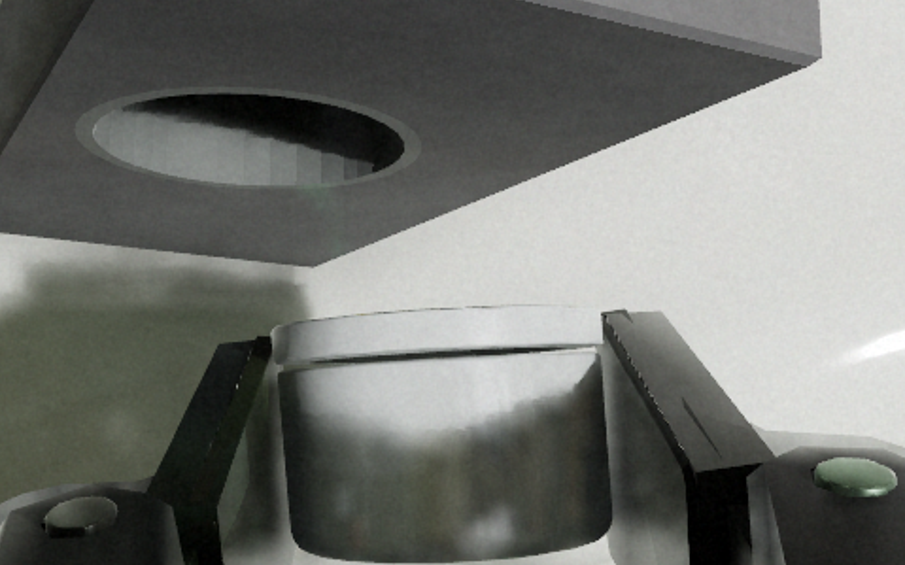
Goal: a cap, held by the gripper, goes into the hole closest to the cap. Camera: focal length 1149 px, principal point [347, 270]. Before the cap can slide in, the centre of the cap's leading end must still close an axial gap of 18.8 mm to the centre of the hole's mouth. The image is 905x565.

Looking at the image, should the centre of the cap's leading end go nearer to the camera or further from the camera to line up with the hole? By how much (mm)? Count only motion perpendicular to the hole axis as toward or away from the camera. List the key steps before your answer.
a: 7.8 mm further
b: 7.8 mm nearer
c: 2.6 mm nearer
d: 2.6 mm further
Leading end at [433, 319], hole at [250, 145]
Gap along the axis ≈ 18.8 mm
Pushed straight in, it lands at [436, 128]
Its miss has a component of 23.1 px nearer to the camera
Scale that way ≈ 2.97 px/mm
Offset = 23.1 / 2.97 = 7.8 mm
So: a
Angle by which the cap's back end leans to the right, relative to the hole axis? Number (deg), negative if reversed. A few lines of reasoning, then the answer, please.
Leading end at [433, 319]
20 mm back along its center line: [447, 535]
If it were straight, that would be at [431, 537]
The difference has a component of 17.8 px to the right
At about 10.9 px/mm, that's 17.8 / 10.9 = 1.6 mm
Its back end leans asin(1.6 / 20) = 5° that way, so its leading end points to the left
So: 5
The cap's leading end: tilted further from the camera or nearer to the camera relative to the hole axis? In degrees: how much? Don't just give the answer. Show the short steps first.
If it were straight, the cap would be seen about 82° from end-on
It's seen about 87° from end-on
Its back end leans 87 - 82 = 5° further from the camera, so its leading end points nearer to the camera
So: Nearer, 5°
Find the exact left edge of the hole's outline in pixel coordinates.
[94, 141]
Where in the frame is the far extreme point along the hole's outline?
[259, 185]
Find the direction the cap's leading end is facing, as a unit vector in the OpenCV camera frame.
[-0.06, -0.99, 0.11]
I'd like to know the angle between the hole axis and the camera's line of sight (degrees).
73°
